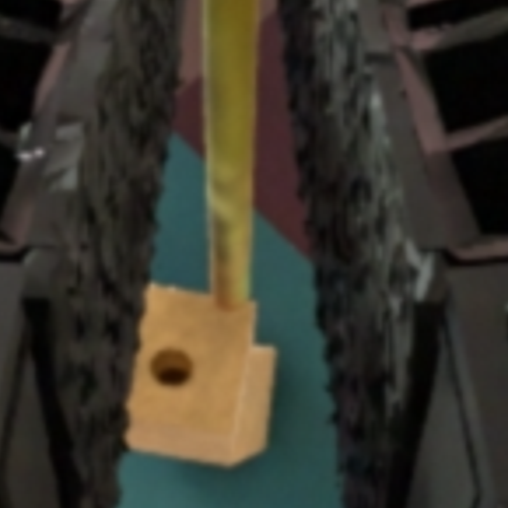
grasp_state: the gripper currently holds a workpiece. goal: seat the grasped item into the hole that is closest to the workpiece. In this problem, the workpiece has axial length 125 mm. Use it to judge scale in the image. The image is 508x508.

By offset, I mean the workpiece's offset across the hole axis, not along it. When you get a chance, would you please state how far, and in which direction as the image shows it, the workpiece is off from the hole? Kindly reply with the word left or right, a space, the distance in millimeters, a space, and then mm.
right 10.2 mm
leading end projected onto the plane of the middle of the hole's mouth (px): (230, 305)
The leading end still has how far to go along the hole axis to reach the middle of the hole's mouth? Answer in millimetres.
Unclear when looking along the axis: roughly 0 to 20 mm. A look from the side would help.
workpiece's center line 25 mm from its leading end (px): (231, 232)
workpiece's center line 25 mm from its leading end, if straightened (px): (231, 245)
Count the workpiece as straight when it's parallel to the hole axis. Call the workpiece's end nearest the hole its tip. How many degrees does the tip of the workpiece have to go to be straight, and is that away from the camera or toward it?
5°, away from the camera
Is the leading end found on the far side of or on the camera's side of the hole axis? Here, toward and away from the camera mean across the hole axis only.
far side
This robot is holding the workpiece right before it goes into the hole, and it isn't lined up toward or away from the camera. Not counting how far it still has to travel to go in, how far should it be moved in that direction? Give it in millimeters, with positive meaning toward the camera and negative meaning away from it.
+10.9 mm
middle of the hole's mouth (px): (171, 367)
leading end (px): (230, 295)
